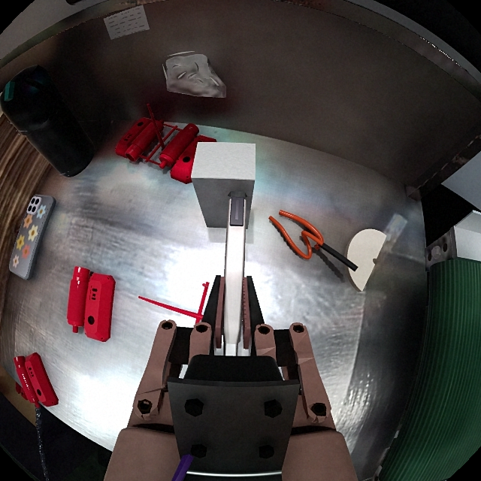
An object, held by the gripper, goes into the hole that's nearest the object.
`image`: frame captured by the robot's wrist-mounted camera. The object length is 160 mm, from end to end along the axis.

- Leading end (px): [237, 198]
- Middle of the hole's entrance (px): [237, 194]
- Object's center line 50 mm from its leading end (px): [234, 251]
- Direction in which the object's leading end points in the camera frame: [0.04, -0.95, 0.31]
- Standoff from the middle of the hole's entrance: 7.0 mm
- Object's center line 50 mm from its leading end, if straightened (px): [234, 251]
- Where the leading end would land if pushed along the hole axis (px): [237, 192]
